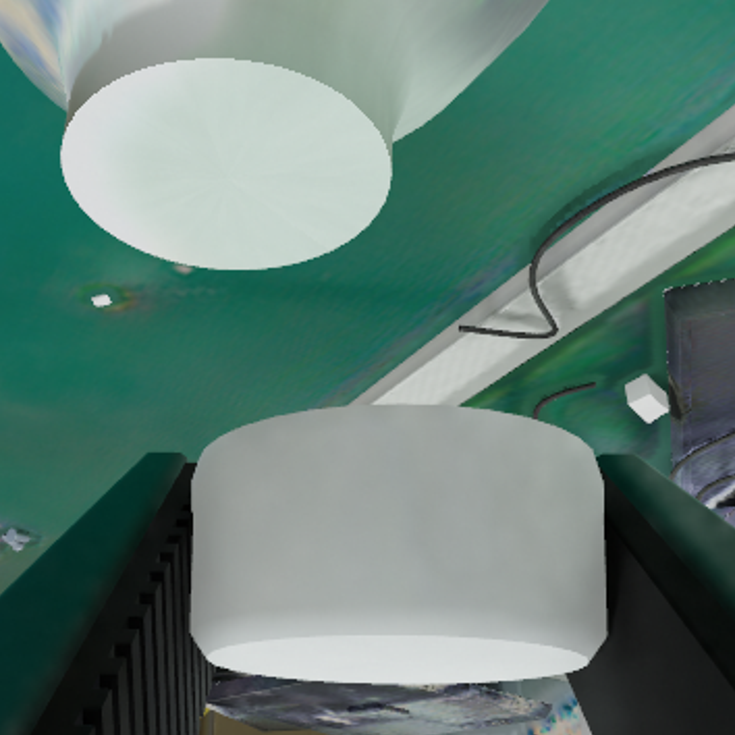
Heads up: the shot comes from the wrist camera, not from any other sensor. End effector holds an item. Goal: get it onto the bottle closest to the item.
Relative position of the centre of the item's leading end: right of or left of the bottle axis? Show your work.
Leading end at (394, 472), bottle at (227, 178)
Gap along the axis ≈ 25.5 mm
Pushed straight on, it lands at (389, 234)
Its miss has a component of 162.0 px right
Scale that way ≈ 10.51 px/mm
Offset = 162.0 / 10.51 = 15.4 mm
Answer: Right

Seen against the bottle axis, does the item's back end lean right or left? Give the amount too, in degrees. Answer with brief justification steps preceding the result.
Leading end at (394, 472)
10 mm back along its center line: (394, 582)
If it were straight, that would be at (396, 579)
The difference has a component of 0.8 px left
At about 11.58 px/mm, that's 0.8 / 11.58 = 0.1 mm
Its back end leans asin(0.1 / 10) = 1° that way, so its leading end points right
Answer: Left, 1°

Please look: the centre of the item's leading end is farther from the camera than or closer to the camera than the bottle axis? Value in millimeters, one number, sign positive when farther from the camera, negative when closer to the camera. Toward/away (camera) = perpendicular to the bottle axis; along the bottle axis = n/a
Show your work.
Leading end at (394, 472), bottle at (227, 178)
Gap along the axis ≈ 25.5 mm
Pushed straight on, it lands at (389, 234)
Its miss has a component of 54.4 px farther from the camera
Scale that way ≈ 6.42 px/mm
Offset = 54.4 / 6.42 = 8.5 mm
Answer: 8.5

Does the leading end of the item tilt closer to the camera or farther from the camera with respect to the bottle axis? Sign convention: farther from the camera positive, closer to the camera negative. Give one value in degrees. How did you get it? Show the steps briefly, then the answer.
If it were straight, the item would be seen about 67° from end-on
It's seen about 73° from end-on
Its back end leans 73 - 67 = 6° farther from the camera, so its leading end points closer to the camera
Answer: -6
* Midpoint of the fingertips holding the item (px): (388, 558)
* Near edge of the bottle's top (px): (215, 56)
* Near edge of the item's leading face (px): (412, 401)
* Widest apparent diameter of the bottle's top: 330 px
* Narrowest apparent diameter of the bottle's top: 209 px
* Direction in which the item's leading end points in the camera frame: [0.02, -0.96, 0.29]
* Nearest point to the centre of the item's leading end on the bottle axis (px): (215, 429)
